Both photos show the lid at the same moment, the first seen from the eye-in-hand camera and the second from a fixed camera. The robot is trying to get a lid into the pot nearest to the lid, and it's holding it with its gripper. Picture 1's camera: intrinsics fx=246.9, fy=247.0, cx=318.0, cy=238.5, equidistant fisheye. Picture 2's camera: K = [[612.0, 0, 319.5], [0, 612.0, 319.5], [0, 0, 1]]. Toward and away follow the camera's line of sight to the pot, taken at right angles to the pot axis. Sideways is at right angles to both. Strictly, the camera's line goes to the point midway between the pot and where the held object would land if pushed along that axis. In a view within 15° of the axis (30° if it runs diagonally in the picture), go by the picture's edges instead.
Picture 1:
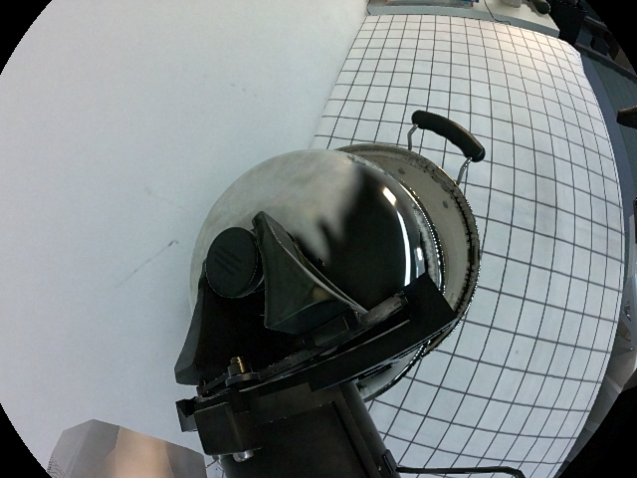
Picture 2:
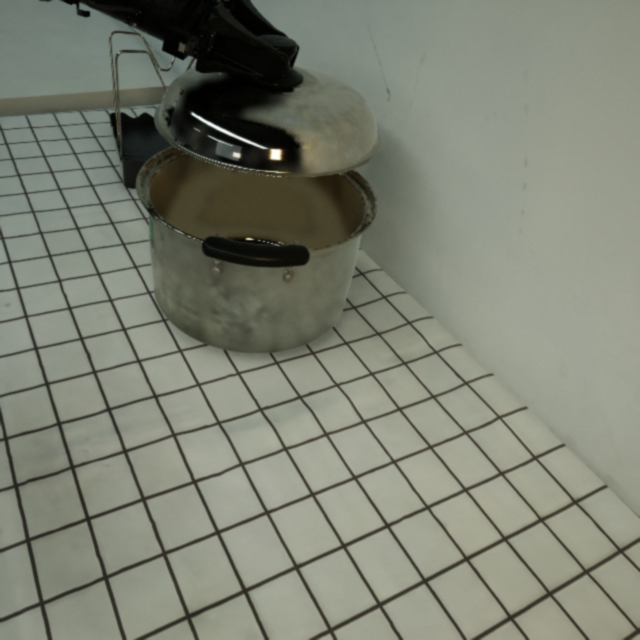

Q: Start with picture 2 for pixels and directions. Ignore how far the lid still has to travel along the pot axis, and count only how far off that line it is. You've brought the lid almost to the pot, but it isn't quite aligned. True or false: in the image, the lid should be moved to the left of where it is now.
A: True

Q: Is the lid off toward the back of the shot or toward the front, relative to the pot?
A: Toward the back
